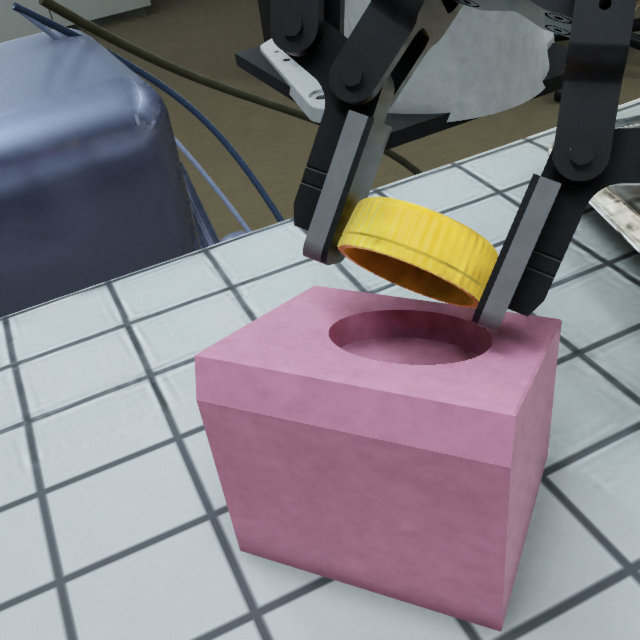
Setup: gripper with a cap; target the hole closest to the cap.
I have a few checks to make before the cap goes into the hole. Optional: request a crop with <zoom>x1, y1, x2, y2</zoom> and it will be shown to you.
<zoom>200, 80, 540, 420</zoom>
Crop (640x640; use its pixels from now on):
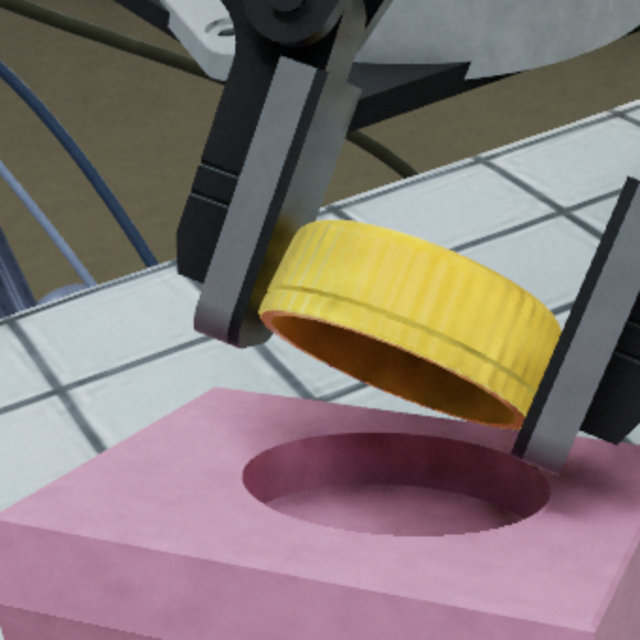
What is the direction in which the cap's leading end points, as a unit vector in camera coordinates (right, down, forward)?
[-0.39, 0.92, -0.07]
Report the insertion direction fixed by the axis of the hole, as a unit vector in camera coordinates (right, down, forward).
[-0.01, 0.95, 0.32]
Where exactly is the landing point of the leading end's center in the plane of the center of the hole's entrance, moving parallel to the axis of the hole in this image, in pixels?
(386, 479)
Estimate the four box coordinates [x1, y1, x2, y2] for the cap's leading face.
[257, 308, 530, 430]
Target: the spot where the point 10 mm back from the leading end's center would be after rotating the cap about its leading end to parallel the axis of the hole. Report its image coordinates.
(395, 298)
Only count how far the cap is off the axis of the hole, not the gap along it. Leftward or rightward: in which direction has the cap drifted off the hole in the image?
Leftward
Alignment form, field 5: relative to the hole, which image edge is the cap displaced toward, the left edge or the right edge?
Left edge
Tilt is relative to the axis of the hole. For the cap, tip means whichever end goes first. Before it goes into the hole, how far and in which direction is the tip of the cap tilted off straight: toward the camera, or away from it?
25° toward the camera
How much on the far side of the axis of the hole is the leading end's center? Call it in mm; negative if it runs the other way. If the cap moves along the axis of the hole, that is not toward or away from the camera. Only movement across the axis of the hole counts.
0
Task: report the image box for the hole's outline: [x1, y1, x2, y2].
[241, 432, 551, 536]
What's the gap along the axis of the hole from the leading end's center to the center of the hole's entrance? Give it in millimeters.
16 mm
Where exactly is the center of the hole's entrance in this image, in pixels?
(394, 479)
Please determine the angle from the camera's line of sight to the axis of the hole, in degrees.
71°
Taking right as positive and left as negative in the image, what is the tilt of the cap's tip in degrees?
-20°
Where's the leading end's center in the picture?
(392, 371)
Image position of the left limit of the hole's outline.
(242, 470)
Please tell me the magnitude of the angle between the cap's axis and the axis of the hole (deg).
32°
